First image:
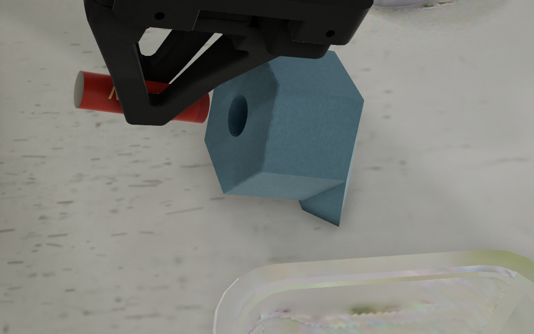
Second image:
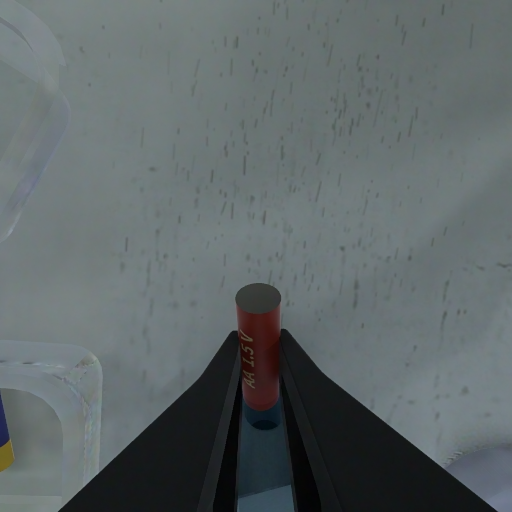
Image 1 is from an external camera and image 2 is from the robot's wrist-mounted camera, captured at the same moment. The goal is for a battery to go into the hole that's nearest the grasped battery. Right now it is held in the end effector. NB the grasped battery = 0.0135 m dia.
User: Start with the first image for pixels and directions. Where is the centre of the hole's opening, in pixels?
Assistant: (237, 115)
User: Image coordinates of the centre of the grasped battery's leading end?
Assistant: (205, 107)
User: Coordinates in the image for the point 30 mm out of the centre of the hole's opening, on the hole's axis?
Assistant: (168, 105)
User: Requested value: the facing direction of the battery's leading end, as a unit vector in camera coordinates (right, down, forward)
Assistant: [0.87, 0.09, 0.49]
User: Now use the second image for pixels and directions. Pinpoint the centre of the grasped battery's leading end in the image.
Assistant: (260, 395)
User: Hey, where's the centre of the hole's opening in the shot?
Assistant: (264, 409)
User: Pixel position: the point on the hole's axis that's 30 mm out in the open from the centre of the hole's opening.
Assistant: (264, 363)
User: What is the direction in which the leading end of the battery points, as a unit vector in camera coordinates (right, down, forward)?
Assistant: [0.03, 0.83, 0.56]
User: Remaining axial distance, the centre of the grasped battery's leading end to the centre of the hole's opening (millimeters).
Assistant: 16 mm
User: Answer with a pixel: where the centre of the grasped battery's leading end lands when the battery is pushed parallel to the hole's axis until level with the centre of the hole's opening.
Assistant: (261, 418)
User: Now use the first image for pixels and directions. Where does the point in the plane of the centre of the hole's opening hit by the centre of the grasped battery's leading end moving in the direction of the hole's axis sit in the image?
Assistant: (242, 112)
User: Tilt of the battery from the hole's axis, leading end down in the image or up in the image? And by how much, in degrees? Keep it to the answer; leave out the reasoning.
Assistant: 0°
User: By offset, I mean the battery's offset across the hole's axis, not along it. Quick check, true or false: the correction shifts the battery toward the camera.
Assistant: False
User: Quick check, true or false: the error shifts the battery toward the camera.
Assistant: True
